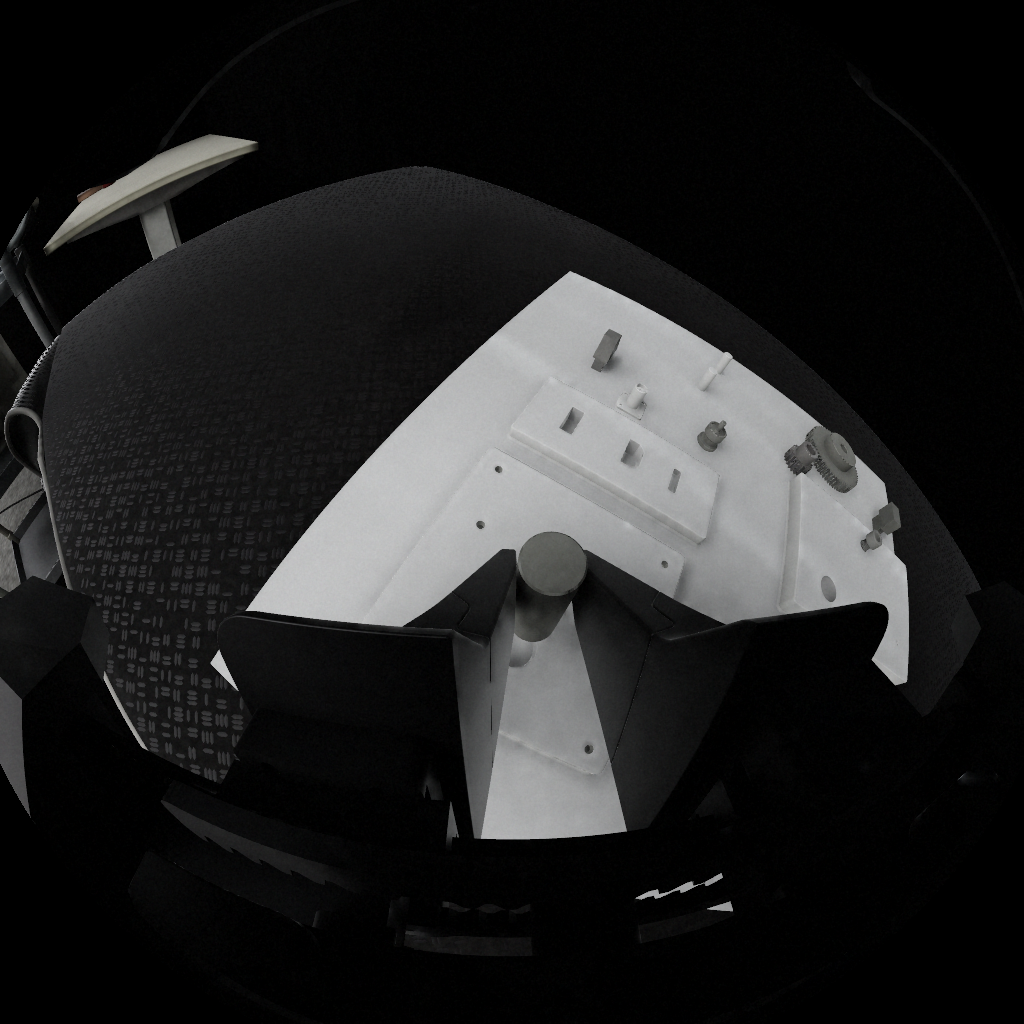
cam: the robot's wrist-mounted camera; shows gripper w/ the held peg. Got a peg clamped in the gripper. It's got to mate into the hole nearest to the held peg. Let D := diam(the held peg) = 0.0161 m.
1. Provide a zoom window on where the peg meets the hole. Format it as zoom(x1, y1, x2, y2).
zoom(440, 500, 610, 670)
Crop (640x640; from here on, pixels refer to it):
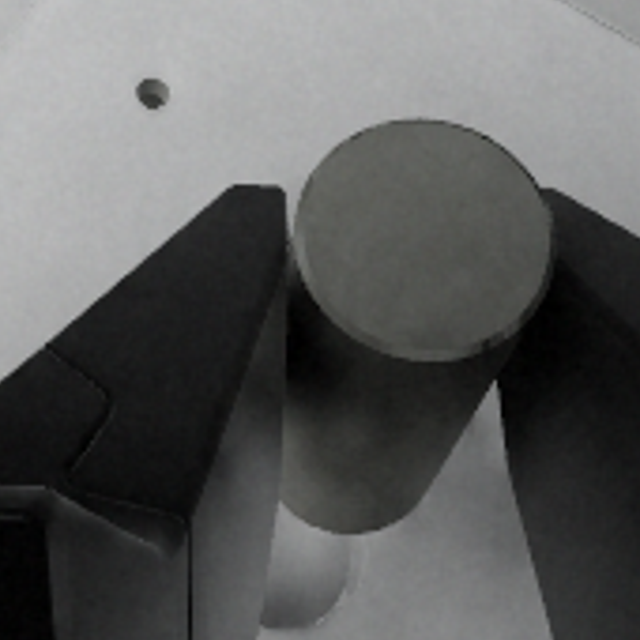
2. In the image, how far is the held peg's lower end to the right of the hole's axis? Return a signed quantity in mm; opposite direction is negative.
2
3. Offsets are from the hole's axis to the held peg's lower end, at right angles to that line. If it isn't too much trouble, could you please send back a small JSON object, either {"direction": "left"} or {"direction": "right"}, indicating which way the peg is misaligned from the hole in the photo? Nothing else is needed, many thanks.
{"direction": "right"}
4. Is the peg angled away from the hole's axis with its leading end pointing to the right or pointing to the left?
right
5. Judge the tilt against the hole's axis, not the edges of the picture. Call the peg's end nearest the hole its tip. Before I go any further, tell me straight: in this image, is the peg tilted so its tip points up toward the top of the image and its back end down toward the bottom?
No
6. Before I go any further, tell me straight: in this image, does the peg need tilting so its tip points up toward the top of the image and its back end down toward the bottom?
Yes
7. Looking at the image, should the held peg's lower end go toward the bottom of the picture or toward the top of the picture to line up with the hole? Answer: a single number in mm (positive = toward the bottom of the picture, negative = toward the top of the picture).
6
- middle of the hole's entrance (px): (283, 547)
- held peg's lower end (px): (349, 450)
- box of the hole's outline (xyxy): [200, 466, 365, 628]
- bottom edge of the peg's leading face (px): (350, 535)
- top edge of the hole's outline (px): (283, 466)
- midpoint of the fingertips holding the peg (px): (371, 255)
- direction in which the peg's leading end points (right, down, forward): [-0.05, 0.51, 0.86]
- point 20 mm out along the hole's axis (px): (324, 515)
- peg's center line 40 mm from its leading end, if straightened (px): (484, 322)
